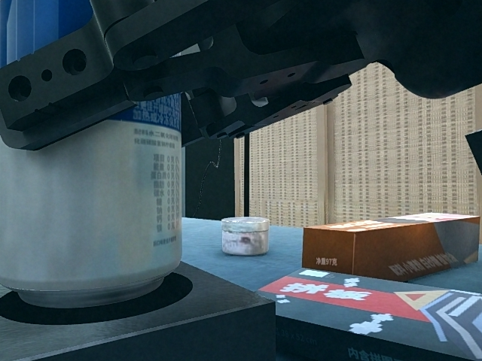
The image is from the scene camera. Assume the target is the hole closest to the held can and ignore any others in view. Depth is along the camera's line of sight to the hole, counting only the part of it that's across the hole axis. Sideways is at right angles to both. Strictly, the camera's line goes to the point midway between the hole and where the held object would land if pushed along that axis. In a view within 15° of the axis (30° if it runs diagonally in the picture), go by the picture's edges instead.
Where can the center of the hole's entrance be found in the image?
(102, 289)
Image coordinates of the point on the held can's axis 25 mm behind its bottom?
(95, 220)
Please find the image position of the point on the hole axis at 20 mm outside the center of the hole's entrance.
(102, 236)
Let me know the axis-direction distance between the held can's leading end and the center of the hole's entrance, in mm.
1 mm
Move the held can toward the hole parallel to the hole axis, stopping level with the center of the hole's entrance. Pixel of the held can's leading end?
(96, 289)
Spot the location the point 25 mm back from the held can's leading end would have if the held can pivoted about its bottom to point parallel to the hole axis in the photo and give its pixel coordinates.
(96, 220)
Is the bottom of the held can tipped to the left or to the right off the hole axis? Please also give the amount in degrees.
0°
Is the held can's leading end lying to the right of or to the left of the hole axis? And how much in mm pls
Left, 2 mm
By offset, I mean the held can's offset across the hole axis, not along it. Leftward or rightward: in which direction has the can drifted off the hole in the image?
Leftward
